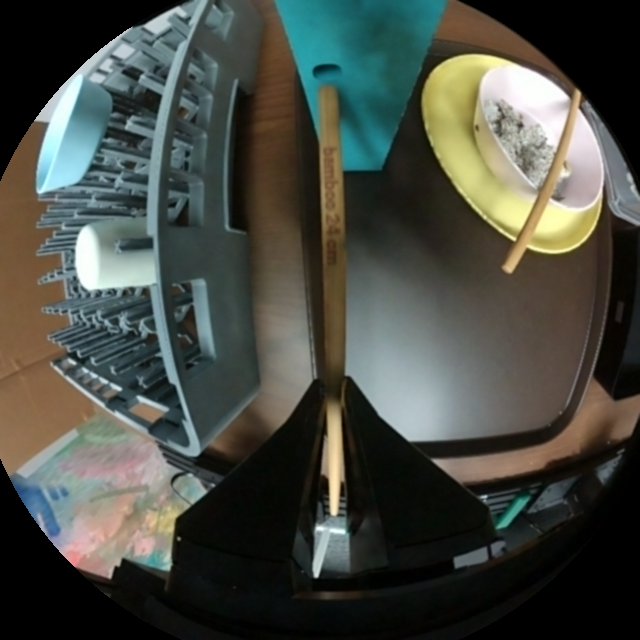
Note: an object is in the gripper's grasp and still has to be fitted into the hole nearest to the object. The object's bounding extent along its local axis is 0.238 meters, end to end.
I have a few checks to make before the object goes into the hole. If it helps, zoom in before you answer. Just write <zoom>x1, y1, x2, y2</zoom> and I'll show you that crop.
<zoom>270, 30, 390, 150</zoom>
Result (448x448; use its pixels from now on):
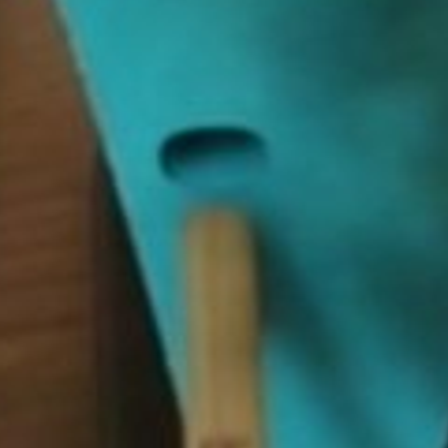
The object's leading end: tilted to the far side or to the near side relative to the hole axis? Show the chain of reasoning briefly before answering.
Leading end at [214, 217]
10 mm back along its center line: [218, 289]
If it were straight, that would be at [220, 285]
The difference has a component of 3.4 px to the far side
At about 5.34 px/mm, that's 3.4 / 5.34 = 0.6 mm
Its rear end leans asin(0.6 / 10) = 3° that way, so its leading end points to the near side
Final answer: near side
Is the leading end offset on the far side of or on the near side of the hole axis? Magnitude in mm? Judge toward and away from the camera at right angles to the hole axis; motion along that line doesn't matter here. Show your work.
Leading end at [214, 217], hole at [213, 157]
Gap along the axis ≈ 1.4 mm
Pushed straight in, it lands at [213, 208]
Its miss has a component of 50.4 px to the far side
Scale that way ≈ 5.93 px/mm
Offset = 50.4 / 5.93 = 8.5 mm
Final answer: far side, 8.5 mm
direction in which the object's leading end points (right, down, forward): [-0.03, -0.95, -0.31]
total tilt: 4°
